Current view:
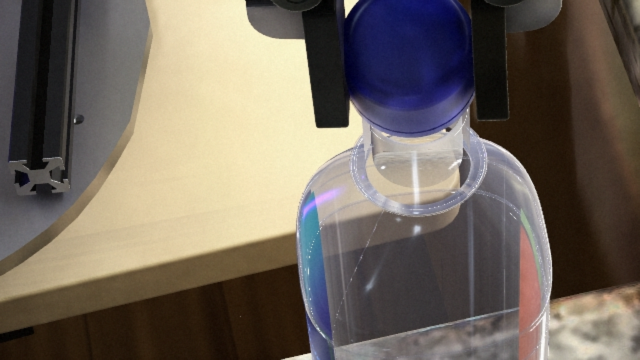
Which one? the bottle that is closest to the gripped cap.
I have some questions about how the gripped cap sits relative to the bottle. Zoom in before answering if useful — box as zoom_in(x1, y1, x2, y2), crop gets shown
zoom_in(280, 0, 490, 210)
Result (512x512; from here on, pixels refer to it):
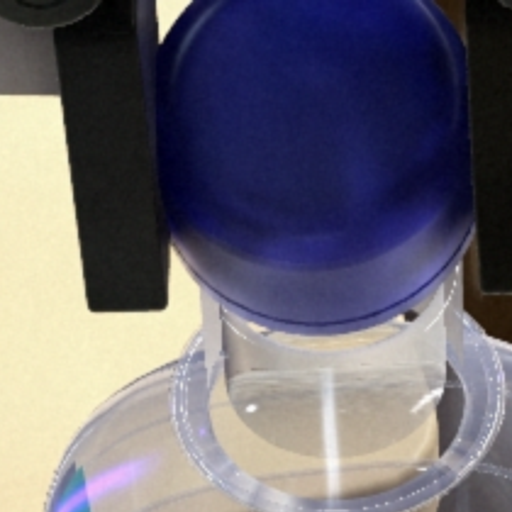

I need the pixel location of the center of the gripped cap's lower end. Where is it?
[321, 179]

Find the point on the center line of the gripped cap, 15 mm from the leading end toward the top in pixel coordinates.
[312, 128]

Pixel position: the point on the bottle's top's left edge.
[196, 271]

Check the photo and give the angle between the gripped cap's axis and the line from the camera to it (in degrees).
18°

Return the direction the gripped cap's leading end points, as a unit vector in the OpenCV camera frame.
[0.10, 0.25, 0.96]

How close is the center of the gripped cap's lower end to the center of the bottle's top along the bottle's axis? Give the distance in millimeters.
11 mm

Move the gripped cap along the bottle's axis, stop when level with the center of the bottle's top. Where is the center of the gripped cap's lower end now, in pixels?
[325, 260]

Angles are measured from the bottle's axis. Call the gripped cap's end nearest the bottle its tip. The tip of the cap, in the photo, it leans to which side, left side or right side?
right

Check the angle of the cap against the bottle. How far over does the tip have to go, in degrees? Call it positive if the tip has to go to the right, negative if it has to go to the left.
-2°

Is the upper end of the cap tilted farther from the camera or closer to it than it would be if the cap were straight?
closer

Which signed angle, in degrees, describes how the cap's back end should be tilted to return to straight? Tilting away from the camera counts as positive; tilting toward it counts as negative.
+25°

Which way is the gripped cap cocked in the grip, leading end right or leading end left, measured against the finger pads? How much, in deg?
0°
